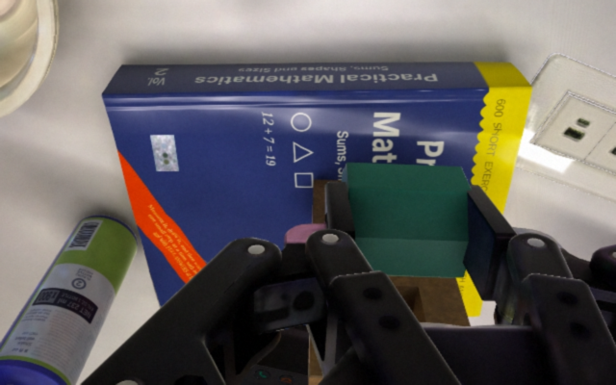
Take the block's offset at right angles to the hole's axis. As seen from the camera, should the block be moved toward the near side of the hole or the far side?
far
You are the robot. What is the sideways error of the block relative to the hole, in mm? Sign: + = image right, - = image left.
+2 mm
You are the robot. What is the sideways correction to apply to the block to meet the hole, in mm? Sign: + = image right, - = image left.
-2 mm
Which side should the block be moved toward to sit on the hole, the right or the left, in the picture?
left
